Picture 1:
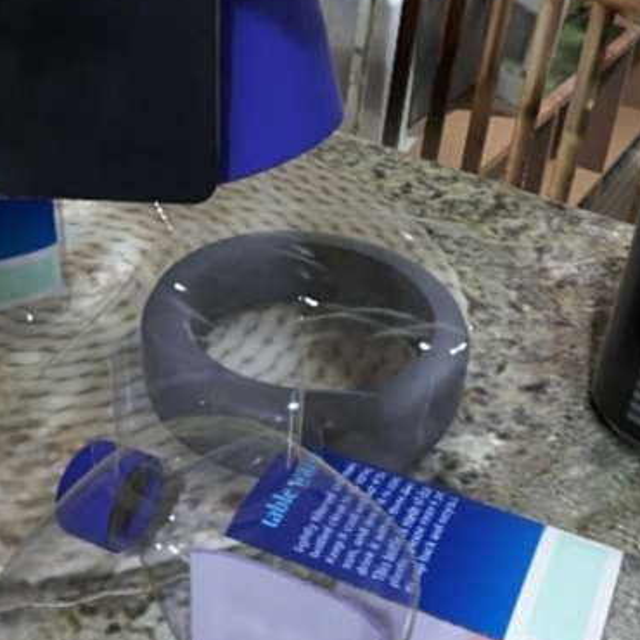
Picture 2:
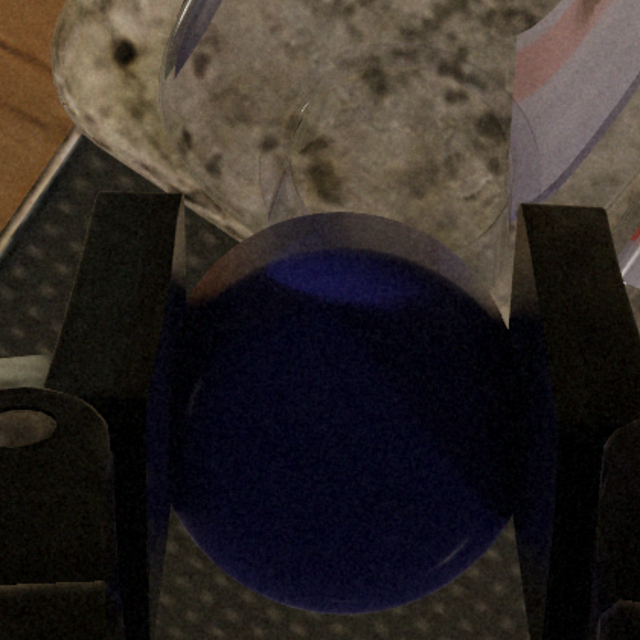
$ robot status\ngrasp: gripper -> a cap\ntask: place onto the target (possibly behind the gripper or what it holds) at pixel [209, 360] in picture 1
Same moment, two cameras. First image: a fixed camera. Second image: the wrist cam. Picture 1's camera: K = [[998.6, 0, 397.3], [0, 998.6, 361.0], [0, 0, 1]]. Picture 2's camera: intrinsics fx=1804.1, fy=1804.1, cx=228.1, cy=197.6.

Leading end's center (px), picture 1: (209, 142)
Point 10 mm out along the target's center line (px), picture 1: (208, 296)
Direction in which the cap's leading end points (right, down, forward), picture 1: [0.18, 0.84, 0.51]
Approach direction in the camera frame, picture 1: [-0.11, 0.80, 0.58]
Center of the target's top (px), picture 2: (387, 231)
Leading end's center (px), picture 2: (339, 382)
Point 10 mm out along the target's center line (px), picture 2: (378, 273)
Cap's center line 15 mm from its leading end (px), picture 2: (342, 429)
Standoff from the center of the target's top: 32 mm
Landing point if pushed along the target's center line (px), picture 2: (373, 231)
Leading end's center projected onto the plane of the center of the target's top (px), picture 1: (210, 367)
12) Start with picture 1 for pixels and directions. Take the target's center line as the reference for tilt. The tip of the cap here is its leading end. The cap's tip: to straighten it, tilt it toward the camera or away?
Away, by 8°.
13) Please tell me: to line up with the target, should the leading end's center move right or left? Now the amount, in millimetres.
0 mm
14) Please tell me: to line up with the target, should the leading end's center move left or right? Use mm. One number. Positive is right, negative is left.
0
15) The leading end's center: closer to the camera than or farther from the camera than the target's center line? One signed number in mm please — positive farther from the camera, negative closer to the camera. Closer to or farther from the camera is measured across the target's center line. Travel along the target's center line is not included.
-2
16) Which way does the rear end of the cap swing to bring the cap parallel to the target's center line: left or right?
Right
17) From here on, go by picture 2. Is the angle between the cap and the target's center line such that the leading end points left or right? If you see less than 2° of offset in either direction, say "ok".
Left
